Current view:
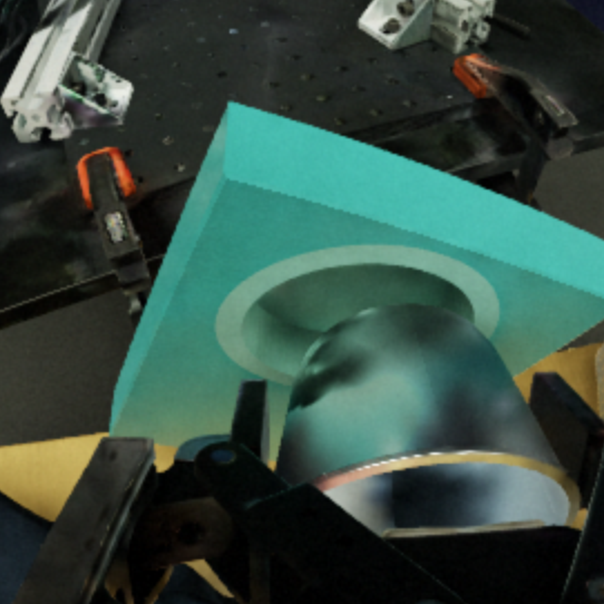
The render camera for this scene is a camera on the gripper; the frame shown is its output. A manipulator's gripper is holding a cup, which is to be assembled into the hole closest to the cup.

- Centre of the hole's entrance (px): (358, 333)
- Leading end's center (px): (394, 371)
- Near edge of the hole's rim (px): (348, 264)
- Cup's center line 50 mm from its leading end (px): (417, 522)
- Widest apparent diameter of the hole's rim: 233 px
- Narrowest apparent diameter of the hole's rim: 118 px
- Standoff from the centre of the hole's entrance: 7 mm
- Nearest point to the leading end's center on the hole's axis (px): (360, 356)
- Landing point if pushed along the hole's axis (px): (392, 349)
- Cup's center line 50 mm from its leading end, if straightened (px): (406, 539)
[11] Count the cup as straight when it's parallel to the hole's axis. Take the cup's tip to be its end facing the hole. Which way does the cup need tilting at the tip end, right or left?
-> Right
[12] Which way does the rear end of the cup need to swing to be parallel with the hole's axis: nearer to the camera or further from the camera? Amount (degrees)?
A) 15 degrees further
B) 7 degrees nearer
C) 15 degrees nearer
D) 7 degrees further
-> A
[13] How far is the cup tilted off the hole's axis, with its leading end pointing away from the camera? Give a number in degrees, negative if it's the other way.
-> 15
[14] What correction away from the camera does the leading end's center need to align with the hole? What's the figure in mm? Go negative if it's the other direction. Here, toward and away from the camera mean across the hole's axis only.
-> -12
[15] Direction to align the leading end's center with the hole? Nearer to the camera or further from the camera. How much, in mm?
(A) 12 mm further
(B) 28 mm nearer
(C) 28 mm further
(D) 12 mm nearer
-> D
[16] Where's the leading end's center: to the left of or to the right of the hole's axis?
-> Right
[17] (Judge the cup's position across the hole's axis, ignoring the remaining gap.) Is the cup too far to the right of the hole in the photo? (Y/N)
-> Y
